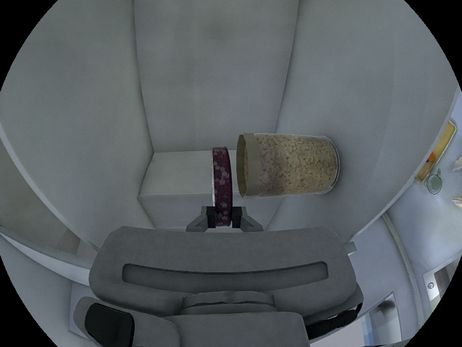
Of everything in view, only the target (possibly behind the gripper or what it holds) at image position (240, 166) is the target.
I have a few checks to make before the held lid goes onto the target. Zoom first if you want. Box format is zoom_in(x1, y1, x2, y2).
zoom_in(120, 100, 310, 290)
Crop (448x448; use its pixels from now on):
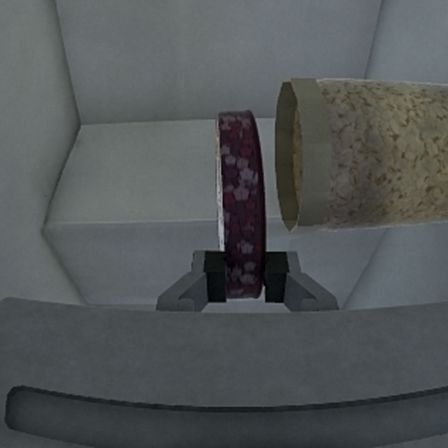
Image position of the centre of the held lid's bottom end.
(252, 204)
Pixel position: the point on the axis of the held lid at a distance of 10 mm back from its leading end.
(234, 204)
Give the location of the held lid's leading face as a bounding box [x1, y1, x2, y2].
[243, 110, 266, 298]
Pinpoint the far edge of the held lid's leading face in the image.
(243, 199)
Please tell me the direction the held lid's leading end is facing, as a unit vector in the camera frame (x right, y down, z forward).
[0.99, -0.03, 0.14]
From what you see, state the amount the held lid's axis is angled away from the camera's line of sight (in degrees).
84
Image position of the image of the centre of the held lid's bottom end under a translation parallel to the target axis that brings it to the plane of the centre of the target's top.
(293, 202)
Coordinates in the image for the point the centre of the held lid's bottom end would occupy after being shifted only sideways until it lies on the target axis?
(247, 156)
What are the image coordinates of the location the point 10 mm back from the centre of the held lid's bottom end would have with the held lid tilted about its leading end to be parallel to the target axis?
(234, 204)
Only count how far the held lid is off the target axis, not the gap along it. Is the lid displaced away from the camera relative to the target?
No
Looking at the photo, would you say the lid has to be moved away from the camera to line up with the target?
Yes
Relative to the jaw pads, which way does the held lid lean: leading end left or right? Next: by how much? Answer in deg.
85 degrees right
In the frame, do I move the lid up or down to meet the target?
up
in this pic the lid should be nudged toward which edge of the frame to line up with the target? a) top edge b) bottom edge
a
